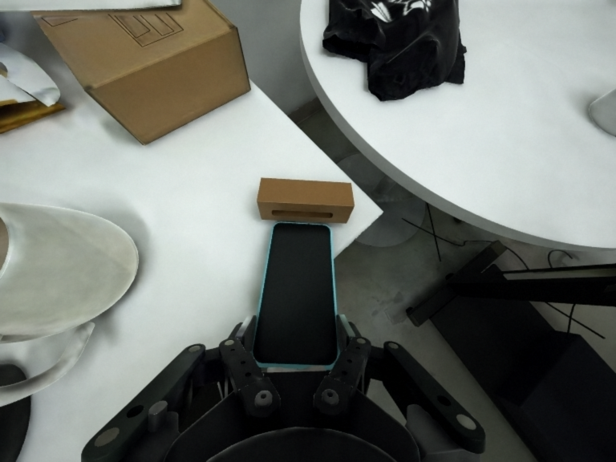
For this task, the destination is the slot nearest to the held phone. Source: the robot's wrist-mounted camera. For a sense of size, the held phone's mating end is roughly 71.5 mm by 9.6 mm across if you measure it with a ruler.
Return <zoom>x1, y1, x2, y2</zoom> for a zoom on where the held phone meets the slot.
<zoom>200, 170, 470, 440</zoom>
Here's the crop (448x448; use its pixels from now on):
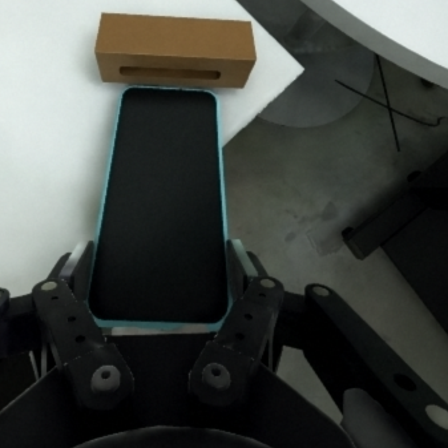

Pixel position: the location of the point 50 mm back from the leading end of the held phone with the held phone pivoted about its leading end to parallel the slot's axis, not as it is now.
[168, 154]

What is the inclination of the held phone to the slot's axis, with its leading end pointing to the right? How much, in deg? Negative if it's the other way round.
+1

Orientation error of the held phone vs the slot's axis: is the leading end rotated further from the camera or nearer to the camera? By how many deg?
Further, 5 deg

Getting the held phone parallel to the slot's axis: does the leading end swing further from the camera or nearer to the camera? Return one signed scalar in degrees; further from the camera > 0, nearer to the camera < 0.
-5

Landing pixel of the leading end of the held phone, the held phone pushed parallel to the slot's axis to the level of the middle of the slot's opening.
[170, 81]

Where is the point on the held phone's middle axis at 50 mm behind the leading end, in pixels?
[166, 151]

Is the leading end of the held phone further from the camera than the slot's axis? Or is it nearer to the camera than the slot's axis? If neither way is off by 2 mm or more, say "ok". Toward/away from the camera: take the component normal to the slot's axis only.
Further

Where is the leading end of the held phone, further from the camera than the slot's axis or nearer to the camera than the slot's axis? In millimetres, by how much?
Further, 11 mm

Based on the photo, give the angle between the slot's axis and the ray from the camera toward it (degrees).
54 deg

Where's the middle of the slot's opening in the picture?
[170, 73]

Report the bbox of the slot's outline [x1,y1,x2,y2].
[118, 66, 220, 79]

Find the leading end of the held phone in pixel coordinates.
[169, 89]

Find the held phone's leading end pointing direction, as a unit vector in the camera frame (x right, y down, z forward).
[0.02, -0.81, 0.59]
